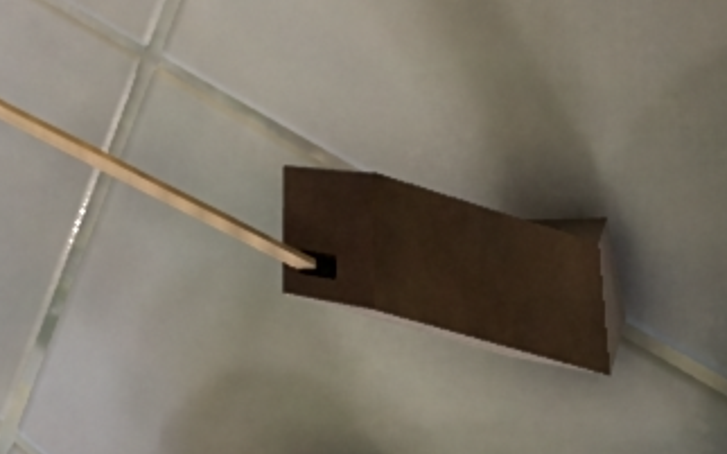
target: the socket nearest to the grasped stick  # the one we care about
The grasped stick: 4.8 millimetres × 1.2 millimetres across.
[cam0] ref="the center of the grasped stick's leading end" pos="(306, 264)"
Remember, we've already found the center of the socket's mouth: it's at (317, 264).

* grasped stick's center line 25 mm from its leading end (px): (190, 205)
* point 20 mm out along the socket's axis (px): (225, 238)
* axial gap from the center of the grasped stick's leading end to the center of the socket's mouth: 3 mm
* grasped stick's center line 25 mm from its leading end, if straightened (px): (190, 230)
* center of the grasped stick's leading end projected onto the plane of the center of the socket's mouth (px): (317, 267)
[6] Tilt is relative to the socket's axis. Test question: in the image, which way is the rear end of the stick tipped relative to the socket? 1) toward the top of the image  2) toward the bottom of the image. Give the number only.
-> 1
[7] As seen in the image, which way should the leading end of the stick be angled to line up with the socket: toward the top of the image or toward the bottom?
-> top
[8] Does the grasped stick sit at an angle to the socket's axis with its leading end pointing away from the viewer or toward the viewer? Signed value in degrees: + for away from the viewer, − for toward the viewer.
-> -2
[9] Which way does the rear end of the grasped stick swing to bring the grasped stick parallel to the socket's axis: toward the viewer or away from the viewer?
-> toward
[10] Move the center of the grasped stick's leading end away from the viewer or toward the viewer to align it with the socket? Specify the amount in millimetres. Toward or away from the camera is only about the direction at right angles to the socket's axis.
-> 0 mm
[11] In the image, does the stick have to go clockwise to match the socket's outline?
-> Yes.
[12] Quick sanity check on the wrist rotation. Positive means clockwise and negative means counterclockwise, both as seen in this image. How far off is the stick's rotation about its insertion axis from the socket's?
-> -8°
